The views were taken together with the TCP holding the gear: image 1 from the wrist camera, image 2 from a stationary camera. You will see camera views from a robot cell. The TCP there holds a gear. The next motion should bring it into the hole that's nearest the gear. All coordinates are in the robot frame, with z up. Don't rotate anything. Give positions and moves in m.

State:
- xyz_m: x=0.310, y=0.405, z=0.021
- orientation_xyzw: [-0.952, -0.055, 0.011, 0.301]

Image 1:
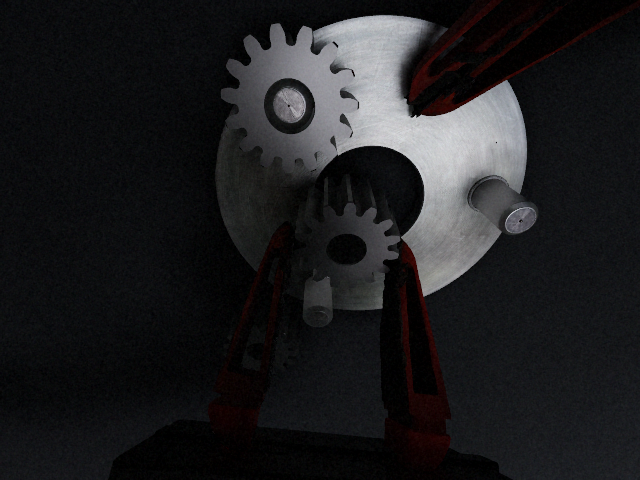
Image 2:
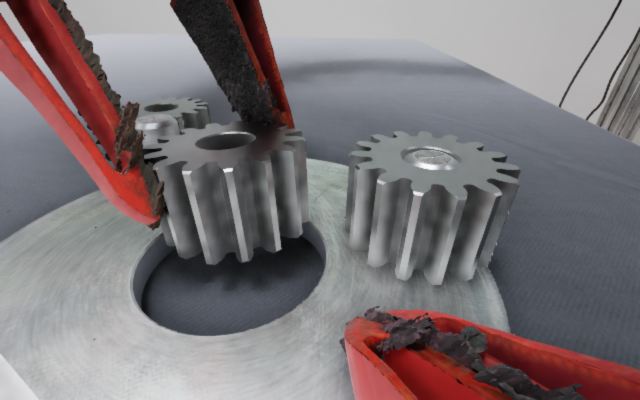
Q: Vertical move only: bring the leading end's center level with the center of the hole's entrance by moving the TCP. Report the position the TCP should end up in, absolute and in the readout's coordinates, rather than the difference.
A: x=0.310, y=0.405, z=0.018
